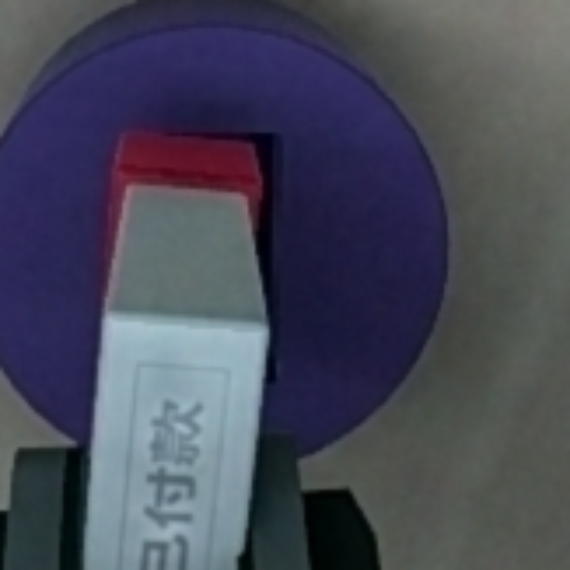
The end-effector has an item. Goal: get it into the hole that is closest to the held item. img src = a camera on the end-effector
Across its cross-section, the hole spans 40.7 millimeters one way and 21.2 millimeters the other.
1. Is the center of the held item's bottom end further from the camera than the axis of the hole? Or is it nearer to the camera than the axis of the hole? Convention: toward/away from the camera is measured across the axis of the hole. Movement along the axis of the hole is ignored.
Nearer

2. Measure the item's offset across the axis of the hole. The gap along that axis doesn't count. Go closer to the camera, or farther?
Farther.

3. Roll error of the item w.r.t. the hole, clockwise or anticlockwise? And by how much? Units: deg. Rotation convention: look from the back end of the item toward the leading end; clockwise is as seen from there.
6° clockwise

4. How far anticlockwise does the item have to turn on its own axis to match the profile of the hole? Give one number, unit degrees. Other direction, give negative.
6

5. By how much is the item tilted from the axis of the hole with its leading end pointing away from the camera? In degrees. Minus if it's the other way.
1

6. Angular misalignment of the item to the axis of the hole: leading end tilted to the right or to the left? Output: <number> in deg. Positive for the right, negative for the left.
1

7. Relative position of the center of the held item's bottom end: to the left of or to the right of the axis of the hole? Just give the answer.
Left

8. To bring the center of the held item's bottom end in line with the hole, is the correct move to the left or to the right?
Right
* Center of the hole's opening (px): (211, 262)
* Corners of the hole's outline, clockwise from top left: (140, 133), (282, 133), (278, 383), (144, 385)
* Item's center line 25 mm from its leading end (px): (174, 330)
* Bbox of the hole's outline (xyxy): [140, 133, 282, 385]
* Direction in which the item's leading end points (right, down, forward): [-0.06, -0.22, 0.97]
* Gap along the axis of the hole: 13.9 mm
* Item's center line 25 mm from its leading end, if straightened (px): (176, 334)
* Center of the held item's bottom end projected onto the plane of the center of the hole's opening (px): (175, 234)
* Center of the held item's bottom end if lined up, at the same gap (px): (214, 295)
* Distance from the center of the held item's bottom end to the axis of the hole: 7.2 mm
